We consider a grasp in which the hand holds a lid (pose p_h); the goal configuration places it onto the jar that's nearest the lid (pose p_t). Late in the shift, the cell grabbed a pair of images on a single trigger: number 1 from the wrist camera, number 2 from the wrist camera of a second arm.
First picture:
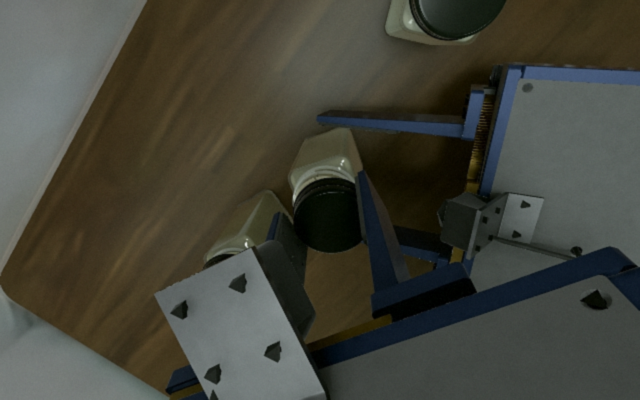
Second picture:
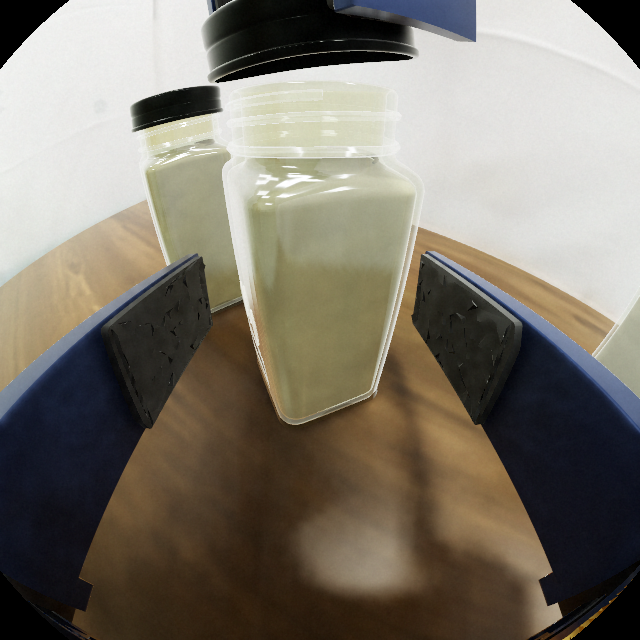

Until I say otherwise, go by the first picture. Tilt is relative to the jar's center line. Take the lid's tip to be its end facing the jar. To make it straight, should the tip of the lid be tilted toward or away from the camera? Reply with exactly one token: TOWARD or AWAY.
AWAY

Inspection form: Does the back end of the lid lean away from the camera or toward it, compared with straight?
The back end leans 7° away from the camera.

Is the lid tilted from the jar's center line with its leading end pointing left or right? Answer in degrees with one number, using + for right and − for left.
-5

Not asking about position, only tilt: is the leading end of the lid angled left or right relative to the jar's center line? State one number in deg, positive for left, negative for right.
+5
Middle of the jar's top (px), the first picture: (325, 206)
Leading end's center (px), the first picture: (331, 210)
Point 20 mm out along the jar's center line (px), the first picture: (322, 222)
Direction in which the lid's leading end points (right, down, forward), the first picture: [0.00, -0.52, 0.85]
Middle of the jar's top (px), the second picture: (313, 86)
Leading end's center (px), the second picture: (313, 62)
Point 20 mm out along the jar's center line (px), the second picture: (314, 7)
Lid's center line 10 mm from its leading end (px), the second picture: (306, 20)
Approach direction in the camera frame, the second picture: [-0.01, 0.72, 0.69]
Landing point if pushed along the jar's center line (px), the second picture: (312, 85)
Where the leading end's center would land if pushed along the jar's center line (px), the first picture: (332, 206)

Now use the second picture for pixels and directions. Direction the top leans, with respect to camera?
Toward the camera.

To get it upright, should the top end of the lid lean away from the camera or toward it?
away
